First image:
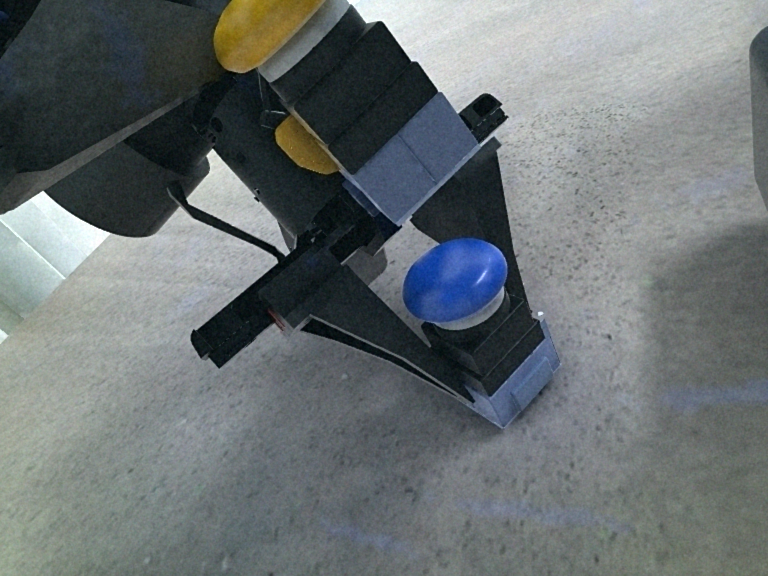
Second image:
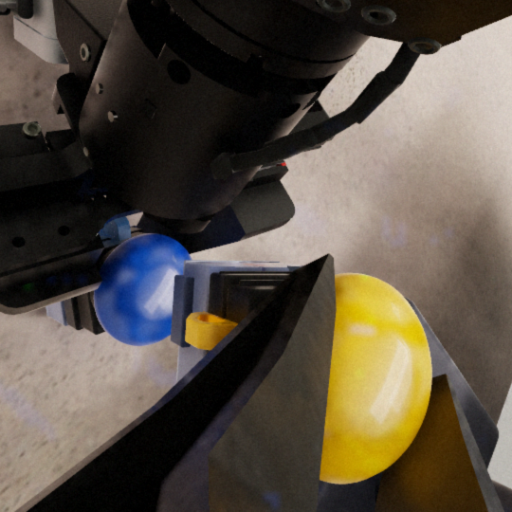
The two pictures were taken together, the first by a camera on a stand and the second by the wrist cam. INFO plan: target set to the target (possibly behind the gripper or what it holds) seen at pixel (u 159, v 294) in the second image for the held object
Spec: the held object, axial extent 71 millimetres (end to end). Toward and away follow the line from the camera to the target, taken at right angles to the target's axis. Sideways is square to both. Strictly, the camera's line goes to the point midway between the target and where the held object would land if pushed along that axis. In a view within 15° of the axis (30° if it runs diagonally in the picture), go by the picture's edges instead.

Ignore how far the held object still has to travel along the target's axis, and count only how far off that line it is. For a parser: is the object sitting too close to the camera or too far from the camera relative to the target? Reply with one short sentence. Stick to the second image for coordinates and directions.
It is too far from the camera.
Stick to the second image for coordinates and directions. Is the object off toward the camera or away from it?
away
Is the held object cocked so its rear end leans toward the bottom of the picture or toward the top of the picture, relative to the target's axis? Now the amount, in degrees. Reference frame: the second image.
0°
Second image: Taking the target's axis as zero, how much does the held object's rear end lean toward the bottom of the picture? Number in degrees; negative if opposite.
0
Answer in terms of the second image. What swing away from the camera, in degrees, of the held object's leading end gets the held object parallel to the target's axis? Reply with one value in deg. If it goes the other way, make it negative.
-13
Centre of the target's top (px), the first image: (443, 262)
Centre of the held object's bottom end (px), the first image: (413, 177)
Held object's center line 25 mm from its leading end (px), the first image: (363, 118)
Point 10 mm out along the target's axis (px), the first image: (432, 242)
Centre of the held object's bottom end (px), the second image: (225, 324)
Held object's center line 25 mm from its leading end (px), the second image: (264, 338)
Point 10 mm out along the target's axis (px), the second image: (173, 299)
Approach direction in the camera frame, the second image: [-0.65, 0.02, 0.76]
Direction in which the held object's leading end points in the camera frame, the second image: [-0.49, 0.13, 0.86]
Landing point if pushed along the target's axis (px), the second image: (166, 300)
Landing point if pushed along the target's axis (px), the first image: (453, 260)
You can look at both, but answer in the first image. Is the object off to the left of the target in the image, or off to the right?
It's off to the right.
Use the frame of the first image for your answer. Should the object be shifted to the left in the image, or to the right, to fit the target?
It should be shifted to the left.
